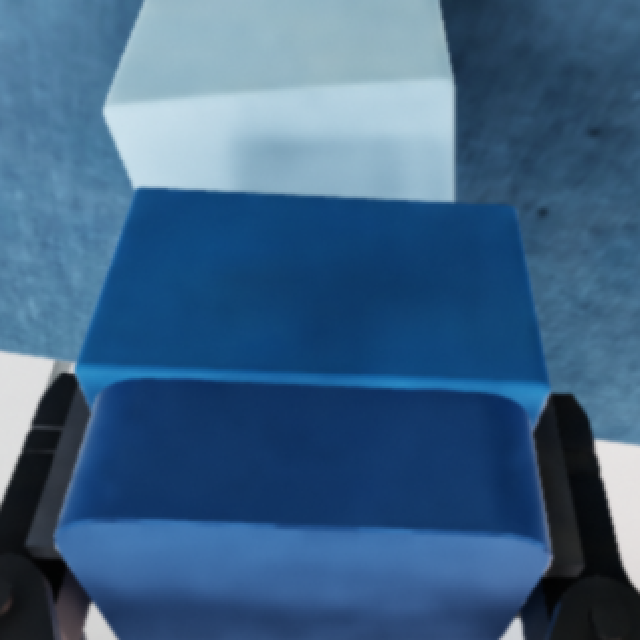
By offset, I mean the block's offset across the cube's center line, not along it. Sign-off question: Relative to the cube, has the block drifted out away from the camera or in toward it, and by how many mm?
In toward the camera, 2.8 mm
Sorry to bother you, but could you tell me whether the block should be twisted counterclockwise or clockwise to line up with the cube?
Counterclockwise
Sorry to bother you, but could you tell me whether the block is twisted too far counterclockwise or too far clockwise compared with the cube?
Clockwise
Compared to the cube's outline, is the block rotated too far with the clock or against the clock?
with
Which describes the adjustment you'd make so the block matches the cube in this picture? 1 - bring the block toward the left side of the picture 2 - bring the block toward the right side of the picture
1
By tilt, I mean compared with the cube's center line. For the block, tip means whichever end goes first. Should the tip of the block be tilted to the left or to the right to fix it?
The tip should be tilted to the left.
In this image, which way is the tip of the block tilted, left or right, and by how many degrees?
Right, 1.6 degrees
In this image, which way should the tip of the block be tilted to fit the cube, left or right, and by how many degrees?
Left, 1.6 degrees
